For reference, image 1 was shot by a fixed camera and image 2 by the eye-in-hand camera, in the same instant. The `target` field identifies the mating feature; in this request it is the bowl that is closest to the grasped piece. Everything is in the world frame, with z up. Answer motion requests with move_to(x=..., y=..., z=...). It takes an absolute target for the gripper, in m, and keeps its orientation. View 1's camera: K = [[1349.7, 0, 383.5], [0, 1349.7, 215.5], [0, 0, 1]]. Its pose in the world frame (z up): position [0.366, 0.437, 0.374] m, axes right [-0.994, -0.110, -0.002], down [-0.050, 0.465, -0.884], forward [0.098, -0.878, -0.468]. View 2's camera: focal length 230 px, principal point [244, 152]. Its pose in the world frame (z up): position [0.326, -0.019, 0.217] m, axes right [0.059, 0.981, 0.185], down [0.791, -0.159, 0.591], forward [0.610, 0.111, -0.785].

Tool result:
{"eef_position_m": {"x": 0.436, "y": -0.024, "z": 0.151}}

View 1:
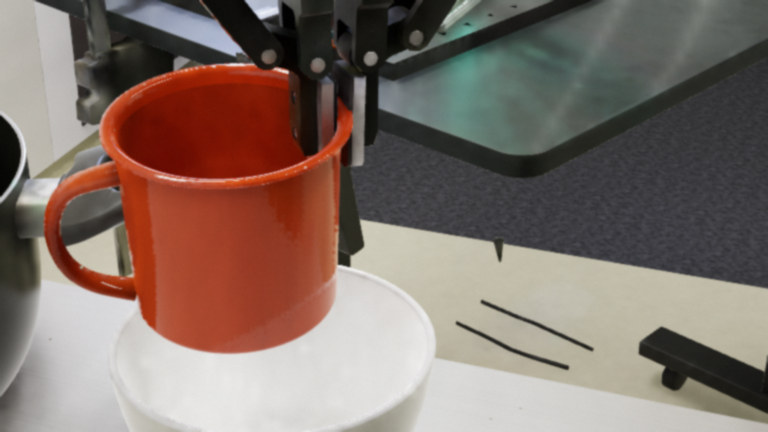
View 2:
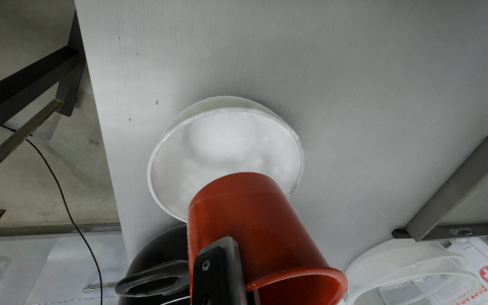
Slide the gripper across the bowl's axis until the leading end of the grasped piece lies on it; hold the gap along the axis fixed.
move_to(x=0.423, y=-0.024, z=0.151)
